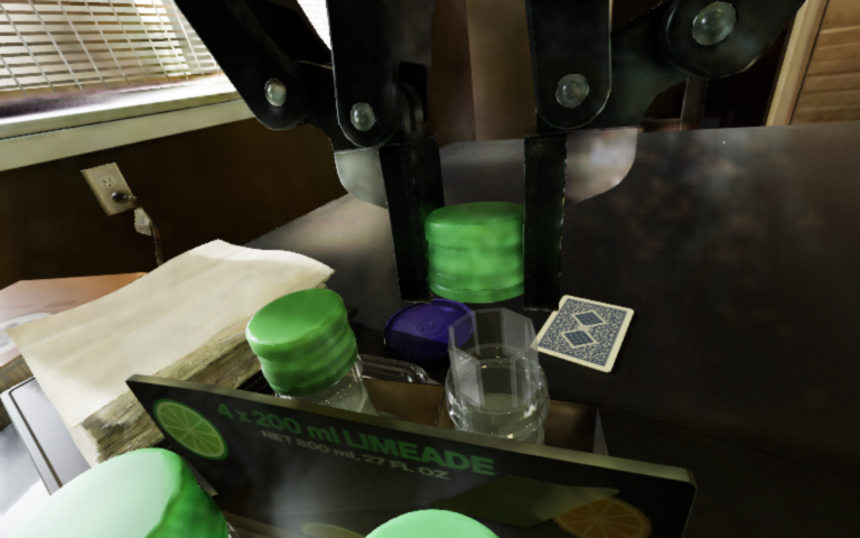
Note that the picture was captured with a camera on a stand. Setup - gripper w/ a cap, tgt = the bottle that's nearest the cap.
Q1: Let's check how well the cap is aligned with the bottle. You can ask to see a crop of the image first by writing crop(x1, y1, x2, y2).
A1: crop(360, 120, 640, 400)
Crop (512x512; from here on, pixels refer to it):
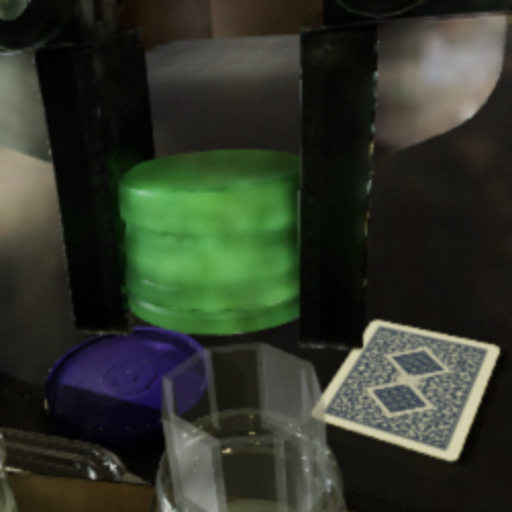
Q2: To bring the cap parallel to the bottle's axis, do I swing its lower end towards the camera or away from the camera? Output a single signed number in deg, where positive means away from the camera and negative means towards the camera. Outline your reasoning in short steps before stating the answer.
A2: Lower end at [220, 295]
10 mm back along its center line: [217, 224]
If it were straight, that would be at [214, 228]
The difference has a component of 5.0 px away from the camera
At about 3.3 px/mm, that's 5.0 / 3.3 = 1.5 mm
Its top leans asin(1.5 / 10) = 9° that way, so its lower end points towards the camera
Final answer: 9
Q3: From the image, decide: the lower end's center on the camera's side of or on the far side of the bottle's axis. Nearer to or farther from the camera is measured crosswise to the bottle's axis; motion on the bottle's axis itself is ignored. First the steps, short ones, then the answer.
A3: Lower end at [220, 295], bottle at [237, 389]
Gap along the axis ≈ 5.6 mm
Pushed straight on, it lands at [223, 329]
Its miss has a component of 60.3 px away from the camera
Scale that way ≈ 4.6 px/mm
Offset = 60.3 / 4.6 = 13.1 mm
Final answer: far side
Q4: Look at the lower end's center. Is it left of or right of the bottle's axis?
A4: left
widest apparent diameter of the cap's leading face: 189 px
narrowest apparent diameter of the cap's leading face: 72 px
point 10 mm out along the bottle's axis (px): [231, 320]
